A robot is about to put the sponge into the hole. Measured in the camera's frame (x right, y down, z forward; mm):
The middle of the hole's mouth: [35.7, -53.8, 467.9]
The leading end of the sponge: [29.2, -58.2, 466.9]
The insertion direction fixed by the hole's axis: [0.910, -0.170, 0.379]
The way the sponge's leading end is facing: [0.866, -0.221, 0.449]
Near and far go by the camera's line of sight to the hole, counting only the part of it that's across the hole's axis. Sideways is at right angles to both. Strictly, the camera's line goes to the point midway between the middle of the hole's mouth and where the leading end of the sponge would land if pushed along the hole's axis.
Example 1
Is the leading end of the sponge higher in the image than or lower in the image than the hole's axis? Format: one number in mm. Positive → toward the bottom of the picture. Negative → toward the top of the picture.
-5.3
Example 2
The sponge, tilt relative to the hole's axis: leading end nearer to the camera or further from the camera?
further
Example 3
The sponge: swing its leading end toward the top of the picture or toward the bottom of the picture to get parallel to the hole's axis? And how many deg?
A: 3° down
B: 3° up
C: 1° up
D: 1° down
A
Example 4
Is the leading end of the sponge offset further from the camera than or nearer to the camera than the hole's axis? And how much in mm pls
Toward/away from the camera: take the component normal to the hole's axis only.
1.9 mm further
